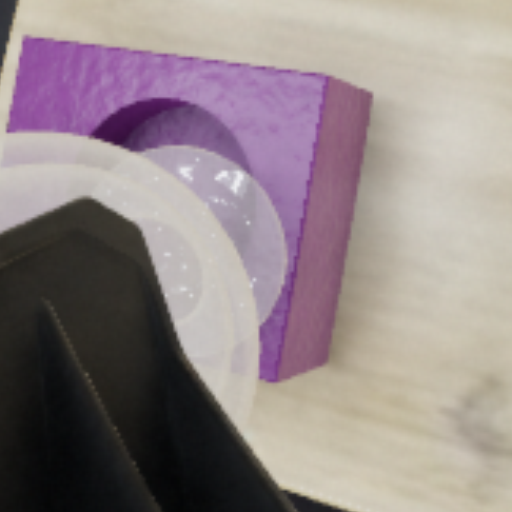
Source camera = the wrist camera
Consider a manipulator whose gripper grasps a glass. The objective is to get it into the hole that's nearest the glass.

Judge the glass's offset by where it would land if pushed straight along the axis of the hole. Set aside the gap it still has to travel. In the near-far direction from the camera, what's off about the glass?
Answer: It's too near the camera.

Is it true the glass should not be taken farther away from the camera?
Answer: No

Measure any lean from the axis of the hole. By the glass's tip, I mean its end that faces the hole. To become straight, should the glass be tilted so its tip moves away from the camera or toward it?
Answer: It should be tilted so its tip moves toward the camera.

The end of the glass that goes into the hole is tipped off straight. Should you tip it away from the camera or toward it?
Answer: toward

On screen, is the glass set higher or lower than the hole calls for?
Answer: lower

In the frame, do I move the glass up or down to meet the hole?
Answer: up

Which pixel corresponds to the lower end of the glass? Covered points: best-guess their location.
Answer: (182, 251)

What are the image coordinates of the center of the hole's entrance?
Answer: (156, 203)

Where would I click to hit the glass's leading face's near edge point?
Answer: (286, 249)

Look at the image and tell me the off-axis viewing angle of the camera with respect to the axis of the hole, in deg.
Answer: 28 degrees

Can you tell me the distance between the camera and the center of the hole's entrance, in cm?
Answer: 29.6 cm

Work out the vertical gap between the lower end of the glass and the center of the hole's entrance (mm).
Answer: 8.7 mm

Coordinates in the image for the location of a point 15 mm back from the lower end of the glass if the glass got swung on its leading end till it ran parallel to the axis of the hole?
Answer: (156, 252)

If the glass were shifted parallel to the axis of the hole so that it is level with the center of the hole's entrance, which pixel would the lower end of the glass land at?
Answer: (196, 250)
